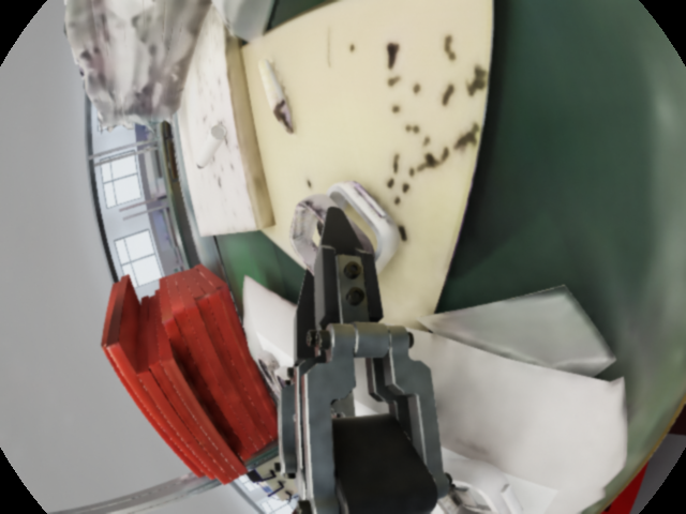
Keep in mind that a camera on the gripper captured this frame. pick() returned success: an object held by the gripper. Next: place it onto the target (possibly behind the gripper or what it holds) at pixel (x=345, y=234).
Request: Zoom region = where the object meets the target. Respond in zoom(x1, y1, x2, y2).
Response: zoom(260, 150, 430, 320)
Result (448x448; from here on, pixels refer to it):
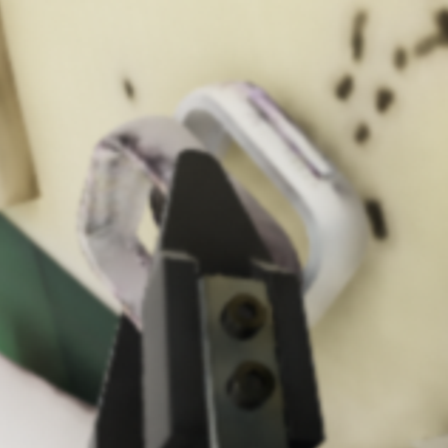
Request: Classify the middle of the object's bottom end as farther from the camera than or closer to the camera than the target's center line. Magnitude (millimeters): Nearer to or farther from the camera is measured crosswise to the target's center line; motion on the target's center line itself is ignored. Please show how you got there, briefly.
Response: Leading end at (197, 243), target at (223, 221)
Gap along the axis ≈ 4.8 mm
Pushed straight on, it lands at (215, 237)
Its miss has a component of 12.5 px farther from the camera
Scale that way ≈ 2.92 px/mm
Offset = 12.5 / 2.92 = 4.3 mm
Answer: 4.3 mm farther
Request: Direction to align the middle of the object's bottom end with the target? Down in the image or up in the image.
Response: up
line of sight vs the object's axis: 55°
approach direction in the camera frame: [0.76, -0.30, 0.57]
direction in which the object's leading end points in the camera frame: [0.71, -0.41, 0.58]
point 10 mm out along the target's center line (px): (184, 234)
